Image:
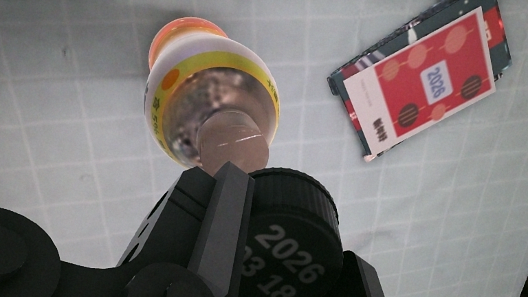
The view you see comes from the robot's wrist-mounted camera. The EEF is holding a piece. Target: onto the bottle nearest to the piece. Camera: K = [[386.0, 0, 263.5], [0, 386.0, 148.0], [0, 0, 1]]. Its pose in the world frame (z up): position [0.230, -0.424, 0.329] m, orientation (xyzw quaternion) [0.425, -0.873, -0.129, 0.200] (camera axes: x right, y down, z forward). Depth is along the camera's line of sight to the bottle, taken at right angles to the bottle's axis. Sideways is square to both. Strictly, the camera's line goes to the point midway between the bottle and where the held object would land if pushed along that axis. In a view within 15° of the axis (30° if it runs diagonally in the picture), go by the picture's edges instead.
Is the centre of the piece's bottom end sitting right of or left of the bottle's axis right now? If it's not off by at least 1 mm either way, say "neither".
right
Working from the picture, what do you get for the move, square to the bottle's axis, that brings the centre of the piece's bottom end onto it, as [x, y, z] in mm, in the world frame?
[-1.2, 3.9, 0.0]
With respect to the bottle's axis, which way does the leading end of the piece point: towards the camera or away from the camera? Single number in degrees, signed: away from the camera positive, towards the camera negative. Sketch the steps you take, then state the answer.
Leading end at [277, 220]
10 mm back along its center line: [276, 245]
If it were straight, that would be at [288, 244]
The difference has a component of 3.3 px towards the camera
At about 3.35 px/mm, that's 3.3 / 3.35 = 1.0 mm
Its back end leans asin(1.0 / 10) = 6° that way, so its leading end points away from the camera
Final answer: 6
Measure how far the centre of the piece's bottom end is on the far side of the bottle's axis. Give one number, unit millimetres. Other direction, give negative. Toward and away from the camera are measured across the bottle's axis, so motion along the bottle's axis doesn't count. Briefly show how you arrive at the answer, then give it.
Leading end at [277, 220], bottle at [235, 157]
Gap along the axis ≈ 46.4 mm
Pushed straight on, it lands at [242, 148]
Its miss has a component of 5.4 px towards the camera
Scale that way ≈ 2.47 px/mm
Offset = 5.4 / 2.47 = 2.2 mm
Final answer: -2.2
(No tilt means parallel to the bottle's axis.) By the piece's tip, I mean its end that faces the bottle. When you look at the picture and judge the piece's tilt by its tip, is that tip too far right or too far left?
The tip is too far right.
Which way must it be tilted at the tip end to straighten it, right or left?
left
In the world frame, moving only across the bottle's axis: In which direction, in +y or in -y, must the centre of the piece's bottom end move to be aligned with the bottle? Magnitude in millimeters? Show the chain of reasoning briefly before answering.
Move right ≈ -3.5 mm, along [-0.25, -0.97, 0.00]
Move away from the camera ≈ 2.2 mm, along [-0.97, 0.25, 0.00]
y: -3.5 × -0.97 + 2.2 × 0.25 = 3.9 mm
Final answer: +y, 3.9 mm
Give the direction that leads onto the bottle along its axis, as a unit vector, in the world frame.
[0.00, 0.00, -1.00]
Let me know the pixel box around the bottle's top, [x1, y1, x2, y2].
[201, 124, 269, 187]
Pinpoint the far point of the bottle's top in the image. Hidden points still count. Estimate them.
[248, 184]
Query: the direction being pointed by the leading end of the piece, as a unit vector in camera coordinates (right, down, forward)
[0.04, -0.41, 0.91]
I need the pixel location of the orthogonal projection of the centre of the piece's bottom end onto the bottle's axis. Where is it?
[267, 232]
